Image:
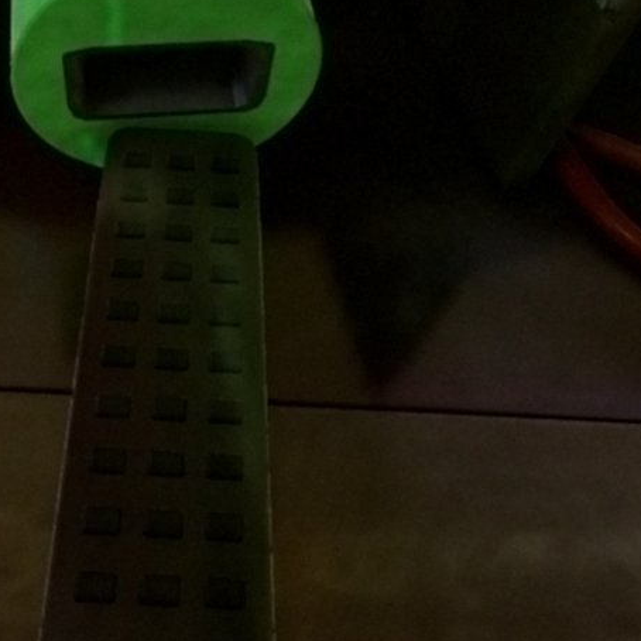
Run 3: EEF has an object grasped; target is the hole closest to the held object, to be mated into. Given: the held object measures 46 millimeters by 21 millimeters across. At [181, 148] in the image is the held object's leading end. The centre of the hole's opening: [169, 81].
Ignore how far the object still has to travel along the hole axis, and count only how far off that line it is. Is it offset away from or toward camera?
Away
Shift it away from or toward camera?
Toward
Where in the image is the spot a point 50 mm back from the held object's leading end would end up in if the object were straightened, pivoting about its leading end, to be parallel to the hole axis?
[201, 288]
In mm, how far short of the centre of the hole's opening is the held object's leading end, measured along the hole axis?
5 mm
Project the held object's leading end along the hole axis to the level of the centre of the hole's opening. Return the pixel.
[179, 137]
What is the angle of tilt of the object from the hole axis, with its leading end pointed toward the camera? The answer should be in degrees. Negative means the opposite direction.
-6.7
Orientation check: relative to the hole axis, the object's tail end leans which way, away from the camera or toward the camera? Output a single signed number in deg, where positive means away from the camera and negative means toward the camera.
-6.7
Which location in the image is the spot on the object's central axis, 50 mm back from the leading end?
[175, 279]
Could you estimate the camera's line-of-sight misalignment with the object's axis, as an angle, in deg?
46.1°
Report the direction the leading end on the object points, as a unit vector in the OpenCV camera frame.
[0.03, -0.76, 0.65]
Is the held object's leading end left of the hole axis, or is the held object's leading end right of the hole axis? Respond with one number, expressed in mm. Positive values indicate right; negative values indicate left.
+1
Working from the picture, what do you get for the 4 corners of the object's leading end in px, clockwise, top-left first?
[119, 123], [246, 131], [240, 172], [119, 164]
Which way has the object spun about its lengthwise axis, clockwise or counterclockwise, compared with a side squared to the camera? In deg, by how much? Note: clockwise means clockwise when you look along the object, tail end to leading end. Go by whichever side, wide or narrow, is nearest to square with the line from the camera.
clockwise, 0.9°
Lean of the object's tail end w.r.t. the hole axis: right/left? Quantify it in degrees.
left, 7.9°
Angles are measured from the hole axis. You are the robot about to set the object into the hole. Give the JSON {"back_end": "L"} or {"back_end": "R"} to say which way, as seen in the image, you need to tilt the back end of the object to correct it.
{"back_end": "R"}
